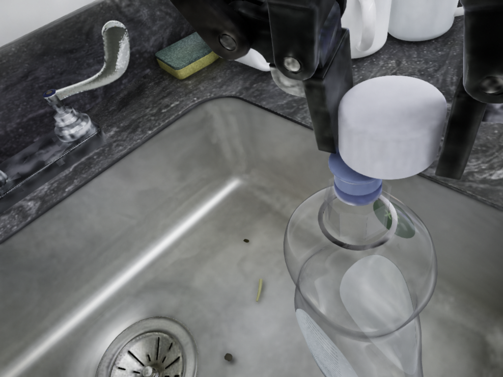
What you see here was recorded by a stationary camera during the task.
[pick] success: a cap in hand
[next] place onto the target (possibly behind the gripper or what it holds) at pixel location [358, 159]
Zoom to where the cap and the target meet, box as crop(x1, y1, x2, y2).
crop(260, 40, 460, 240)
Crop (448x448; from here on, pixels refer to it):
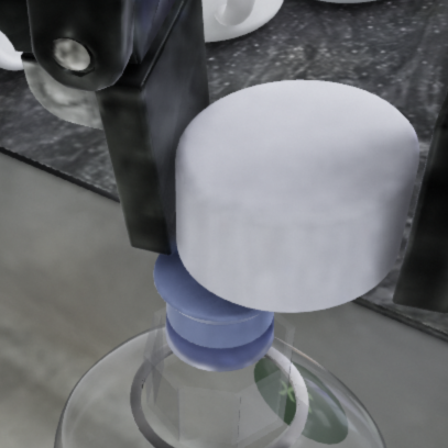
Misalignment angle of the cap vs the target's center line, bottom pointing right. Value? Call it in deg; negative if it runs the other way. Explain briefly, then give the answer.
Bottom at (283, 235)
10 mm back along its center line: (288, 185)
If it were straight, that would be at (289, 184)
The difference has a component of 0.4 px left
At about 7.42 px/mm, that's 0.4 / 7.42 = 0.1 mm
Its rear end leans asin(0.1 / 10) = 1° that way, so its bottom points right
So: 1
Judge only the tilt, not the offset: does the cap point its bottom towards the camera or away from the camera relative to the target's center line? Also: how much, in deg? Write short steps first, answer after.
Bottom at (283, 235)
10 mm back along its center line: (288, 185)
If it were straight, that would be at (289, 184)
The difference has a component of 0.9 px towards the camera
At about 4.4 px/mm, that's 0.9 / 4.4 = 0.2 mm
Its rear end leans asin(0.2 / 10) = 1° that way, so its bottom points away from the camera
So: Away, 1 degree
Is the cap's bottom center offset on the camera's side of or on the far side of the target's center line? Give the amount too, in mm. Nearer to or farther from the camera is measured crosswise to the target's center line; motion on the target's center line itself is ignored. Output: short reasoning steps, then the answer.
Bottom at (283, 235), target at (220, 268)
Gap along the axis ≈ 3.3 mm
Pushed straight on, it lands at (282, 251)
Its miss has a component of 19.0 px away from the camera
Scale that way ≈ 4.43 px/mm
Offset = 19.0 / 4.43 = 4.3 mm
So: Far side, 4.3 mm
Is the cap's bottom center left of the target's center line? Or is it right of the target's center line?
Right
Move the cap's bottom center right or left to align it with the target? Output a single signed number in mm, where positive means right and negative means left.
-8.9
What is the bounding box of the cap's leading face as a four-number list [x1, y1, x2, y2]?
[176, 169, 399, 313]
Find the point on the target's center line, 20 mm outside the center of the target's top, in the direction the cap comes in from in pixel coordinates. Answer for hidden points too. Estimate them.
(223, 164)
